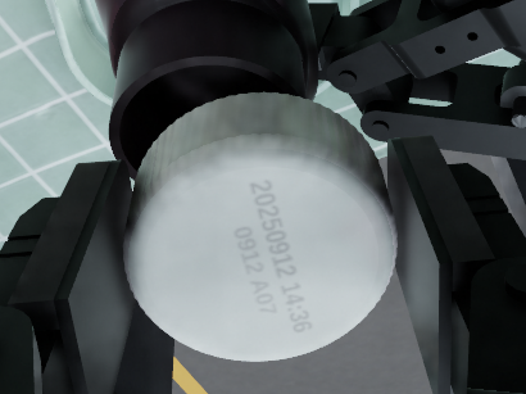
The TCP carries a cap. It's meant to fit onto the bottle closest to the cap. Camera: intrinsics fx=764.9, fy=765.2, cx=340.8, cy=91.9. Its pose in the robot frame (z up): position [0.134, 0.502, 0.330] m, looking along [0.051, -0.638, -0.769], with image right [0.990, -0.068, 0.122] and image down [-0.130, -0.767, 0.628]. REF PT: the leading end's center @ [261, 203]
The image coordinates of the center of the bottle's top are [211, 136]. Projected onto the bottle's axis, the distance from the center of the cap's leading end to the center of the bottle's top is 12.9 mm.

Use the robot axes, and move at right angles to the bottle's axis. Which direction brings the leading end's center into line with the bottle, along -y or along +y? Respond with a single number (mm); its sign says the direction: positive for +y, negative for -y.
4.6

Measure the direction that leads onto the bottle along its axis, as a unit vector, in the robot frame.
[0.00, 0.00, -1.00]

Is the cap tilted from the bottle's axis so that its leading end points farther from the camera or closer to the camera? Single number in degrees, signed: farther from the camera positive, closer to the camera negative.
13

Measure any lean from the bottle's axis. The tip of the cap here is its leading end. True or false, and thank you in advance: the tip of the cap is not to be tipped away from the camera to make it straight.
True

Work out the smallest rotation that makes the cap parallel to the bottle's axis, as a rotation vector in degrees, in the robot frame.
[13, -1, 0]

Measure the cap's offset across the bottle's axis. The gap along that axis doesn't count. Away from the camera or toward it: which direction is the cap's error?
Away from the camera.

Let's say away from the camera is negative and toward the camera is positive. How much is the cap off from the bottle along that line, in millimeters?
-3.5 mm

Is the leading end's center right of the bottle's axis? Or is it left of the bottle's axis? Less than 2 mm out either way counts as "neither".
Right

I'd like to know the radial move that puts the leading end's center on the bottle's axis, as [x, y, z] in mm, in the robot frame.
[-7.6, 4.6, 0.0]

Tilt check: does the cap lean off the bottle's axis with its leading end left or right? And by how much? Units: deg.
Right, 1°
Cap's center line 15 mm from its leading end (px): [263, 260]
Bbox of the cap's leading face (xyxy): [133, 90, 385, 300]
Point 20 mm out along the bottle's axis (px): [210, 223]
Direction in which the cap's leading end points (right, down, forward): [-0.11, -0.44, 0.89]
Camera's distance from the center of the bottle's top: 13.6 cm
